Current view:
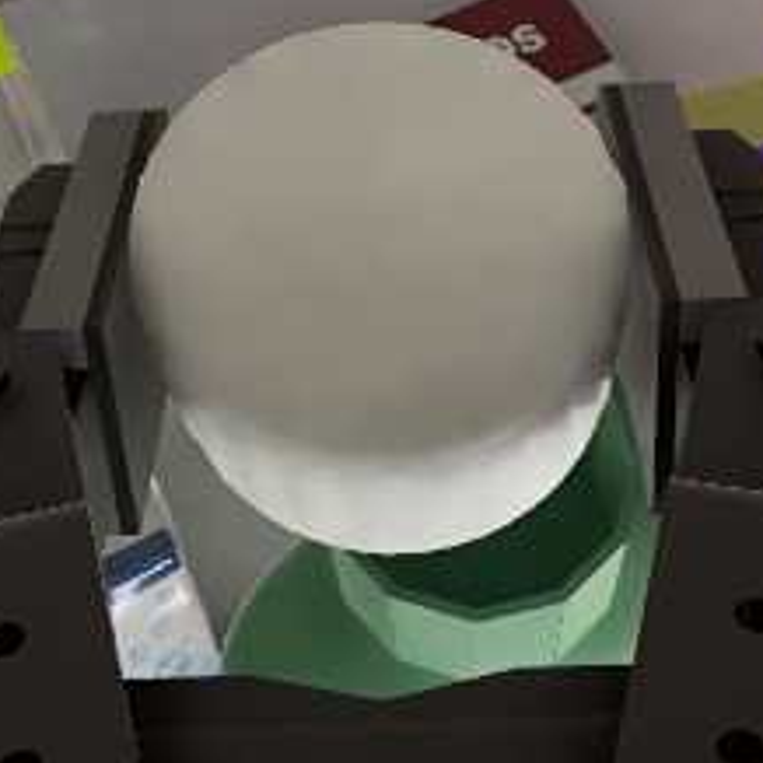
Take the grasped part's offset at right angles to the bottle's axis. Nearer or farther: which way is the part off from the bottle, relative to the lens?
Farther
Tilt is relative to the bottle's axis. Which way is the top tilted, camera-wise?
Toward the camera.
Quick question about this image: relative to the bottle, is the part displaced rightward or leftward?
It's displaced leftward.
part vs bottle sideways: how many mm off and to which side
8.5 mm, left
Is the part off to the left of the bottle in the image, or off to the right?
It's off to the left.
